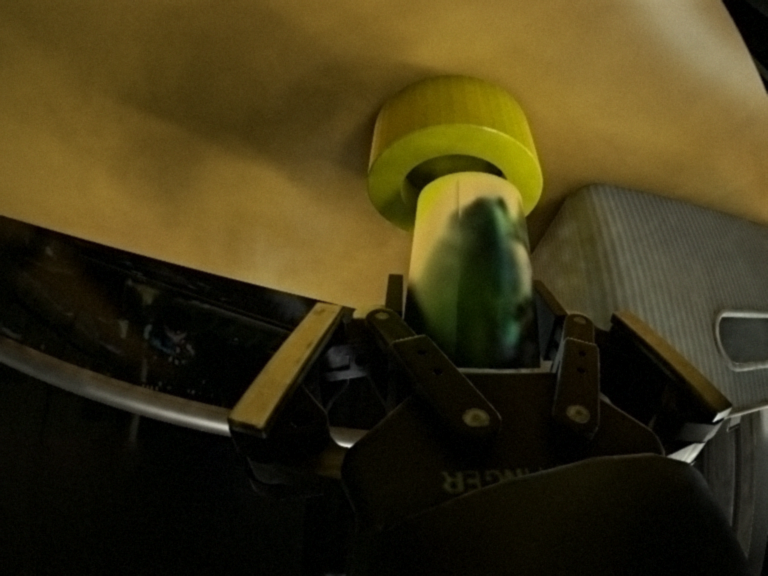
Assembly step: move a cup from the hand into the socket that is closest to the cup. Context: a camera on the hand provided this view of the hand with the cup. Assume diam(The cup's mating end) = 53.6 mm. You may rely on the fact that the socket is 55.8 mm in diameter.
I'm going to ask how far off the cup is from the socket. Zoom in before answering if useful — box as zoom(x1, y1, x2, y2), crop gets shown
zoom(220, 100, 600, 480)
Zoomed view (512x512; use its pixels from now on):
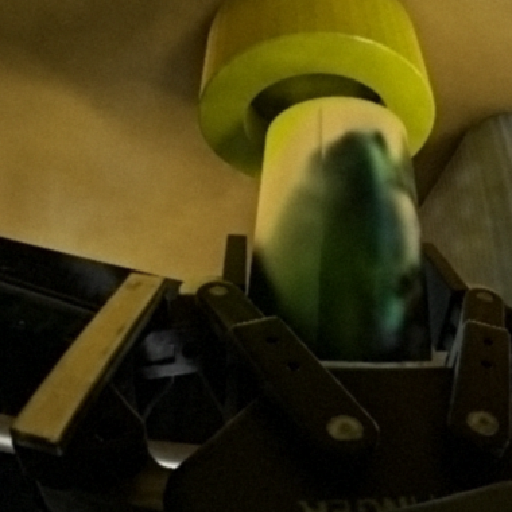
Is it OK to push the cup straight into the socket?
Not yet. Swing the cup's back end 2° right and 10° towards the camera, pivoting on its leading end. Shift the cup 7.3 mm left and 2.8 mm away from the camera. Then guide it straight in.
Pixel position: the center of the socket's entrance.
(317, 126)
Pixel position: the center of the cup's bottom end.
(336, 130)
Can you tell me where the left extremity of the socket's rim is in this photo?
(244, 130)
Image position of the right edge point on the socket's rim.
(389, 123)
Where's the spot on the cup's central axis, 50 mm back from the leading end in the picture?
(338, 262)
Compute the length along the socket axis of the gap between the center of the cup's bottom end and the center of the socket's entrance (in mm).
4.7 mm
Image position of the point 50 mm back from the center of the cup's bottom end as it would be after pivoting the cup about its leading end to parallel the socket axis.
(343, 253)
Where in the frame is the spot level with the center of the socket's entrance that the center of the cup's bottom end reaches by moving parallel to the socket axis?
(335, 120)
